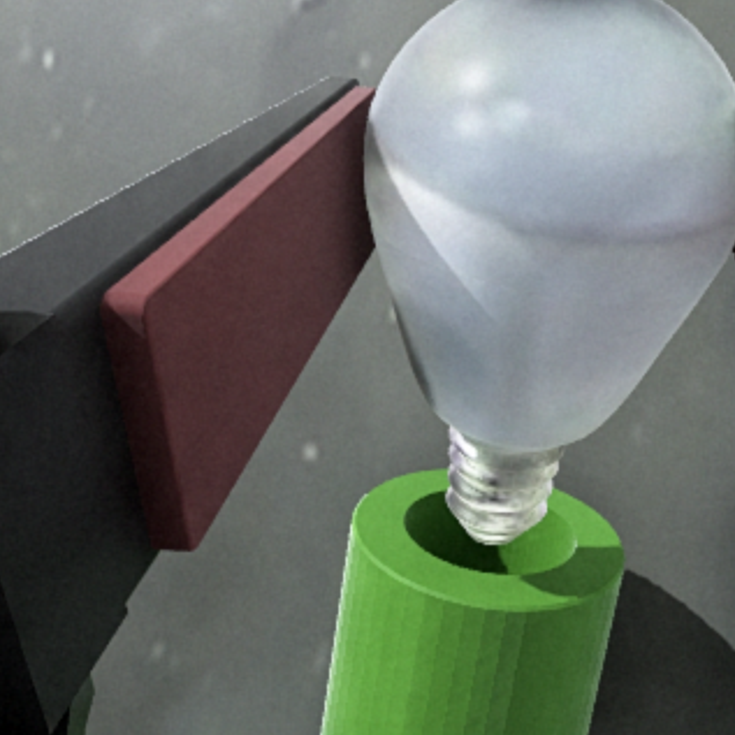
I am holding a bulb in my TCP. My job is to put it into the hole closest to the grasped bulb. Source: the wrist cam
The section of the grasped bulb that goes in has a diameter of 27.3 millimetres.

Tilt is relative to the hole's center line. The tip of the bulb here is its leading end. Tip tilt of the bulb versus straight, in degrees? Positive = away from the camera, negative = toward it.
+8°

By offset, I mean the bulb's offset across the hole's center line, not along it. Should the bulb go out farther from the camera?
Yes
